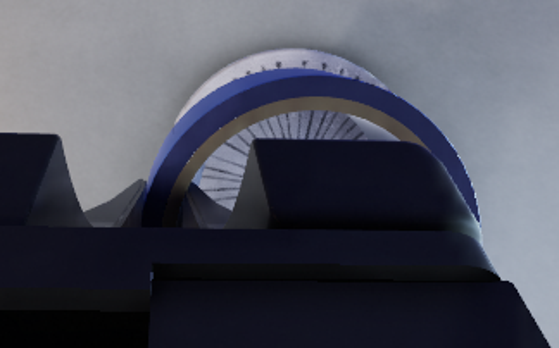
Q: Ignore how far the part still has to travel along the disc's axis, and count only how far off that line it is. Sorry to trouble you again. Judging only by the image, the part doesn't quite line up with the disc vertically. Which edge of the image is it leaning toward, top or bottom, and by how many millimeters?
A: Bottom, 3.1 mm

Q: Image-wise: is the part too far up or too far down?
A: Too far down

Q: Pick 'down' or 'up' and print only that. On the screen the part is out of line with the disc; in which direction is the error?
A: down

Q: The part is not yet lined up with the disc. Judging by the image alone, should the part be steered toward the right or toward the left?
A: Toward the right

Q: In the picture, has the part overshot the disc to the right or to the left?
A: It has overshot to the left.

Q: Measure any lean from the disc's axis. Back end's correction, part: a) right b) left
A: b

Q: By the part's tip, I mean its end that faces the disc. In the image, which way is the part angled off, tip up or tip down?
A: Tip up
